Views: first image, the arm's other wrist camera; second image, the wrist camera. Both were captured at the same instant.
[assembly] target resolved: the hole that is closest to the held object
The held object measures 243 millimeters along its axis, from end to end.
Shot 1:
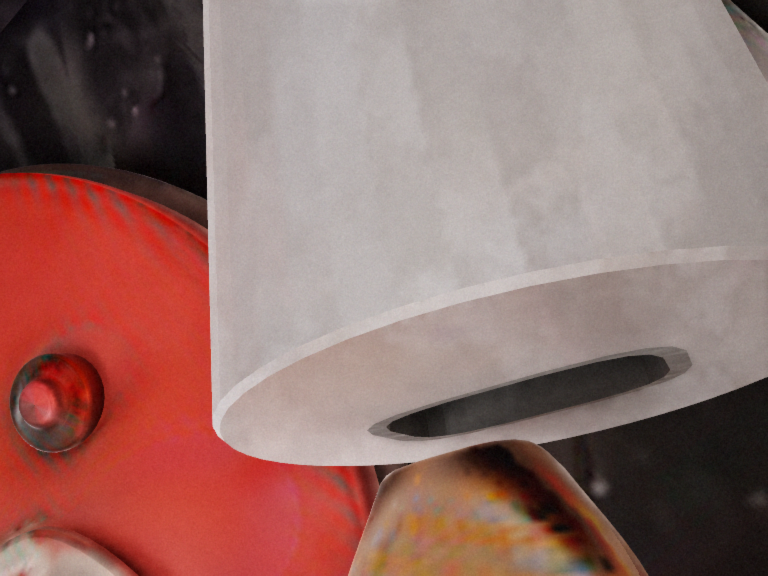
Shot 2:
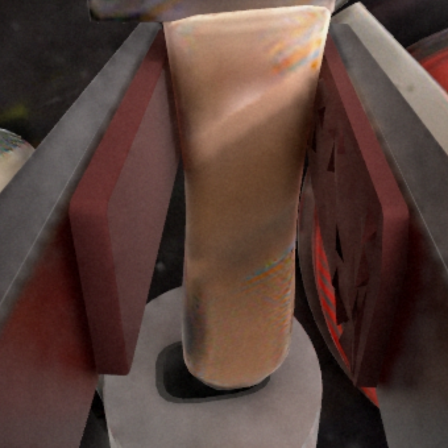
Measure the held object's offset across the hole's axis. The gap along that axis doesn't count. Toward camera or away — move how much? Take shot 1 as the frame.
1.8 mm away from the camera.
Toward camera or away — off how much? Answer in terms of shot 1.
1.8 mm toward the camera.
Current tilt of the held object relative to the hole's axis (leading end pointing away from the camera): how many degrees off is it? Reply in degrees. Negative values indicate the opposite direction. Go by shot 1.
14
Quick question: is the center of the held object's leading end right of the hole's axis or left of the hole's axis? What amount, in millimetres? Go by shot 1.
left, 6.5 mm
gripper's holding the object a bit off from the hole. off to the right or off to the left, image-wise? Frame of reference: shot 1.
to the left
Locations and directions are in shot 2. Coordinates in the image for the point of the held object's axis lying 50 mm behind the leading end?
(236, 264)
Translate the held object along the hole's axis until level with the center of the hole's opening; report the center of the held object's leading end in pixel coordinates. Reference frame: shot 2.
(234, 376)
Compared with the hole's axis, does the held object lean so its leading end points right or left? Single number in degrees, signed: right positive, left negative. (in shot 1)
2
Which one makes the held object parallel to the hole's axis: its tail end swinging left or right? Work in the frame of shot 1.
right
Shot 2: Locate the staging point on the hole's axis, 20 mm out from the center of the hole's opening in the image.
(211, 316)
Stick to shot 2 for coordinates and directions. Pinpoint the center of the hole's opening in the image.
(212, 366)
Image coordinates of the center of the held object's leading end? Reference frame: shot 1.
(469, 467)
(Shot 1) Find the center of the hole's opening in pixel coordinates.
(522, 402)
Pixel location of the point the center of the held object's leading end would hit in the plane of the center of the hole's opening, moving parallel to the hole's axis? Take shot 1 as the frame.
(458, 410)
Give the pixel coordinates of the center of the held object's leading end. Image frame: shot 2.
(234, 363)
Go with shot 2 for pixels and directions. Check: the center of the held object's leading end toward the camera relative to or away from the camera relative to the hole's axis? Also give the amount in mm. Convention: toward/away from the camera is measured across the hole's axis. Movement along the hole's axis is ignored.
toward, 2.9 mm
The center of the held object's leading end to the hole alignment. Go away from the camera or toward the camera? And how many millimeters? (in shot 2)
away, 2.9 mm
